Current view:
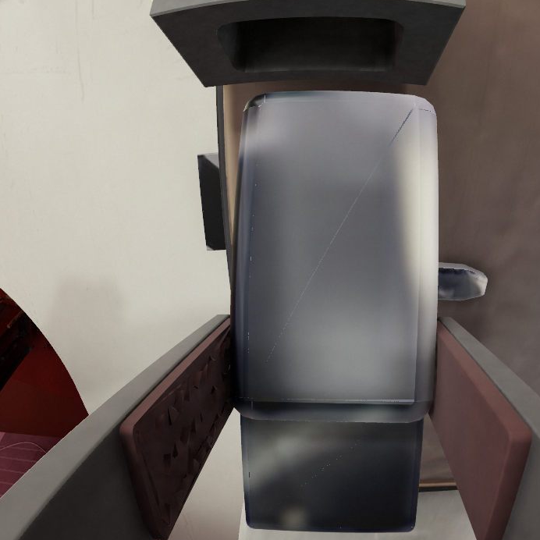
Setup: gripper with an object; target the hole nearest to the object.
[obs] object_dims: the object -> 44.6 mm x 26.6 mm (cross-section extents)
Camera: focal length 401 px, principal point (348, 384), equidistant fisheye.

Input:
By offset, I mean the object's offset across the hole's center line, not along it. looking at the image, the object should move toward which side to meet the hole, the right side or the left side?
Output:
the left side
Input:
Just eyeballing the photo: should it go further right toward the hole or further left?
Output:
It should go further left.
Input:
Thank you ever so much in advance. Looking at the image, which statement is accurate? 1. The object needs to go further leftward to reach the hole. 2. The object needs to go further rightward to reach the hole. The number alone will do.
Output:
1
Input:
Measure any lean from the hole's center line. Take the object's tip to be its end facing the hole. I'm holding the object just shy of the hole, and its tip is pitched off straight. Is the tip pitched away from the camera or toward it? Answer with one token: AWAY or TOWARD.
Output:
AWAY
